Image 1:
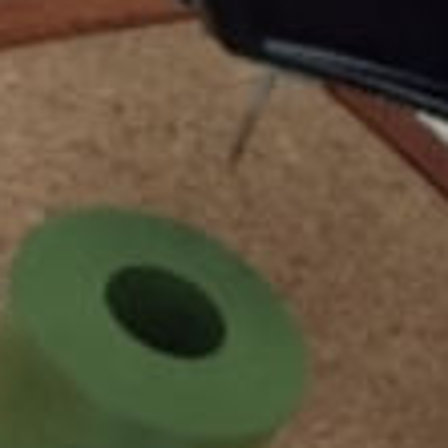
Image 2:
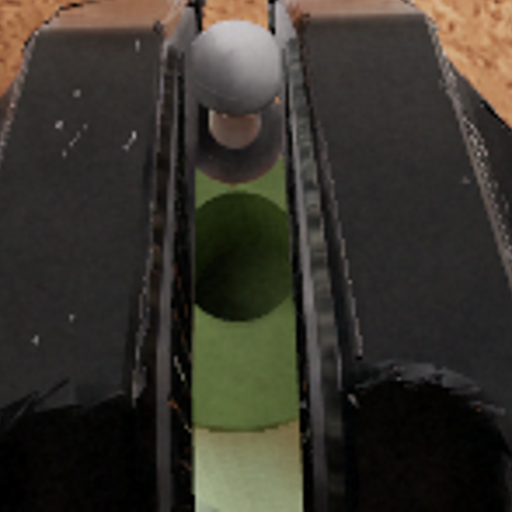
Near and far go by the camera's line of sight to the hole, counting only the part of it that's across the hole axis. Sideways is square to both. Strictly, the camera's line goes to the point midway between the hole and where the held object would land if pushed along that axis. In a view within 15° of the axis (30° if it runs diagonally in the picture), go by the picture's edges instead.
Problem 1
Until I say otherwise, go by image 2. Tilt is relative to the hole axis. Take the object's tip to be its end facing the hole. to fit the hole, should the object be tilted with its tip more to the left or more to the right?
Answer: right
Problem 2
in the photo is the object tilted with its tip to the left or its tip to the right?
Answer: left
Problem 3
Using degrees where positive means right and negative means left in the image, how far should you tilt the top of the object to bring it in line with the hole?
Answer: -5°
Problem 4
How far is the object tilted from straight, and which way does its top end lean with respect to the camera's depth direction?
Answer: 3 degrees, top end toward the camera
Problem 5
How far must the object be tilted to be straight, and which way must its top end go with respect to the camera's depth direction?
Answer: 3 degrees, top end away from the camera
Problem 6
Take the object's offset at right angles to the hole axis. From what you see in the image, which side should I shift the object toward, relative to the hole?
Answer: The left
